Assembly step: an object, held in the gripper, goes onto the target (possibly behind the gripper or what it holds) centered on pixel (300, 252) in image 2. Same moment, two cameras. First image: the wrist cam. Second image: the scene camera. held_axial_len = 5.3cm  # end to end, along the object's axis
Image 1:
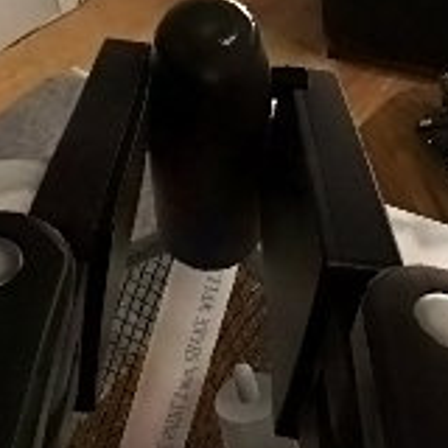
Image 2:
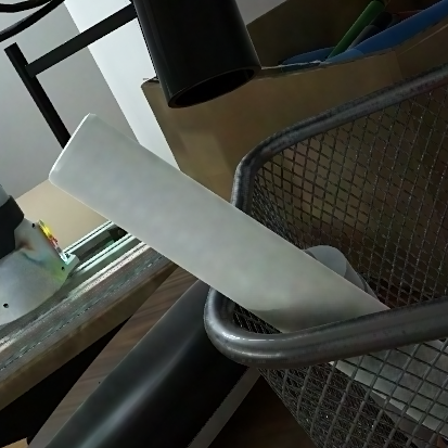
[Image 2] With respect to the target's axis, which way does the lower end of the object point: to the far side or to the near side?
near side
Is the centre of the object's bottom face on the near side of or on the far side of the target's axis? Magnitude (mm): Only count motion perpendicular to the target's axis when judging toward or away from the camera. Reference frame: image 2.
1 mm to the near side
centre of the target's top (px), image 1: [241, 369]
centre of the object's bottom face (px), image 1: [210, 218]
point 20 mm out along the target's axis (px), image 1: [222, 303]
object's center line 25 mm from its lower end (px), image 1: [209, 146]
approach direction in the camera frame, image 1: [0.21, 0.84, 0.49]
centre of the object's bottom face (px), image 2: [214, 88]
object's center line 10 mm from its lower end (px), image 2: [196, 38]
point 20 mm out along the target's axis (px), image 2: [265, 170]
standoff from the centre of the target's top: 39 mm
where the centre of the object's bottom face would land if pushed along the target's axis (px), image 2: [289, 258]
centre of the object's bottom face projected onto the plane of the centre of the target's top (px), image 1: [249, 359]
